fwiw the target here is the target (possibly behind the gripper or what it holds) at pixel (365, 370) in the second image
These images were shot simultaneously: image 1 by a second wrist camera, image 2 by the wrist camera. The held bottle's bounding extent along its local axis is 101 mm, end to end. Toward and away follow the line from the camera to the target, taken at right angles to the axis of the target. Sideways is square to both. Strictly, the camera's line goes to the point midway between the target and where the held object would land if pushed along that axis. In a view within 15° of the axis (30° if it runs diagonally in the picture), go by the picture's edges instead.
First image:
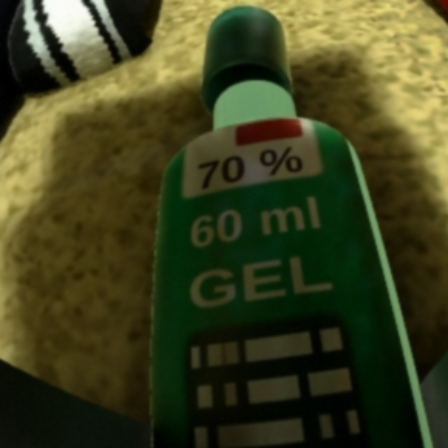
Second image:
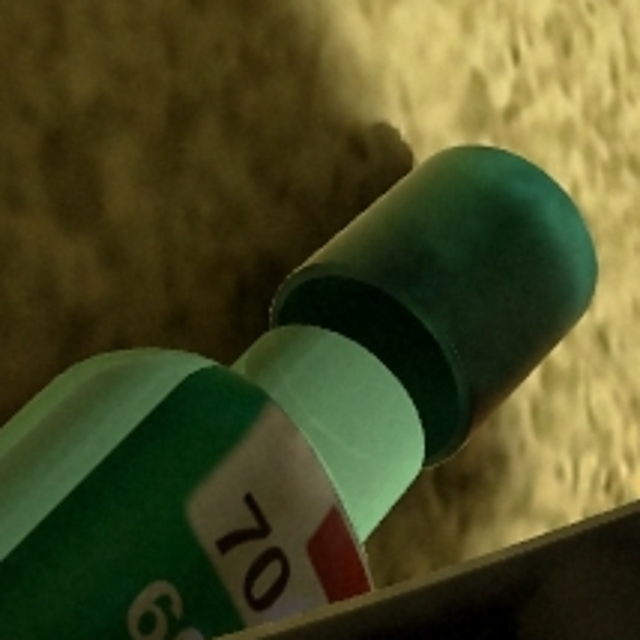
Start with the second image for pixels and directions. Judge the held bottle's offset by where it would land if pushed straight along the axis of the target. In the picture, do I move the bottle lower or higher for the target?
Move it higher in the picture.
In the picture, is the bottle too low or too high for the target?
It's too low in the picture.
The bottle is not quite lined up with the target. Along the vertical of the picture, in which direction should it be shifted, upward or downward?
Upward
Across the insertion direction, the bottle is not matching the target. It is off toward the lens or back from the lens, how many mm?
Back from the lens, 1.9 mm.
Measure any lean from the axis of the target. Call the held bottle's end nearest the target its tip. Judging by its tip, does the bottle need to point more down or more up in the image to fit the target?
down
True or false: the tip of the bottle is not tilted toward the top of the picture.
False
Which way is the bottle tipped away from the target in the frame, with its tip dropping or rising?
rising
